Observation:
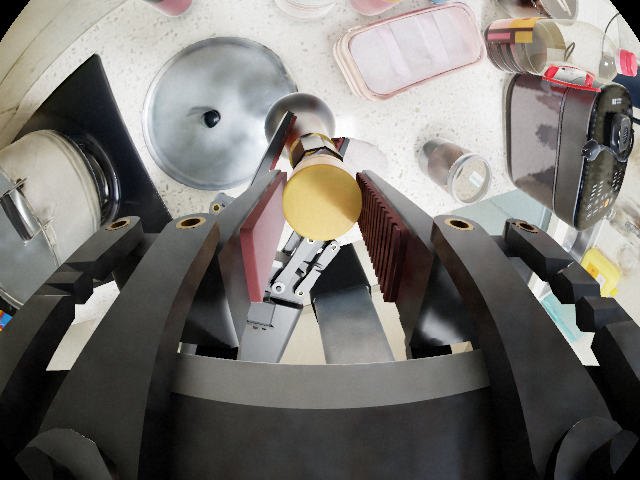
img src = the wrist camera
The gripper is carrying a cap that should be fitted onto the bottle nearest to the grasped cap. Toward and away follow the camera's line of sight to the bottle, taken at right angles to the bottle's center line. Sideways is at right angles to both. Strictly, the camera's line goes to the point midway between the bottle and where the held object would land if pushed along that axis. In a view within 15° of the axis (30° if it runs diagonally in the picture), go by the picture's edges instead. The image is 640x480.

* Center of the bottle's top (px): [320, 171]
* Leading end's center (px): [321, 185]
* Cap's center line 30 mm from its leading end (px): [321, 203]
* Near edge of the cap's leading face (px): [309, 156]
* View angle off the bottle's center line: 21 deg
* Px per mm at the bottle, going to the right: 1.9
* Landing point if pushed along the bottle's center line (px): [319, 181]
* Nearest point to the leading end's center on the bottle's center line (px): [321, 174]

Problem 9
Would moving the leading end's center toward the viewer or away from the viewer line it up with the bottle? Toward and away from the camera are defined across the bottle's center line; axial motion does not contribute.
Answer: Toward

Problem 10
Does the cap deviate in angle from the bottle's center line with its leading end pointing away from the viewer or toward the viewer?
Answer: Away

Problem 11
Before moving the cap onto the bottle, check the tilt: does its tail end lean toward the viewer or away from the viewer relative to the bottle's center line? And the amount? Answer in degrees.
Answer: Toward, 10 deg

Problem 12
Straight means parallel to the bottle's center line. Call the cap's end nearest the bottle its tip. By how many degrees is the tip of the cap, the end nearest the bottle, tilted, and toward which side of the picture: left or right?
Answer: 5° to the right

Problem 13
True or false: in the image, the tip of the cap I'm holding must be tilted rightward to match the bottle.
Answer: False
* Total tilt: 11 deg
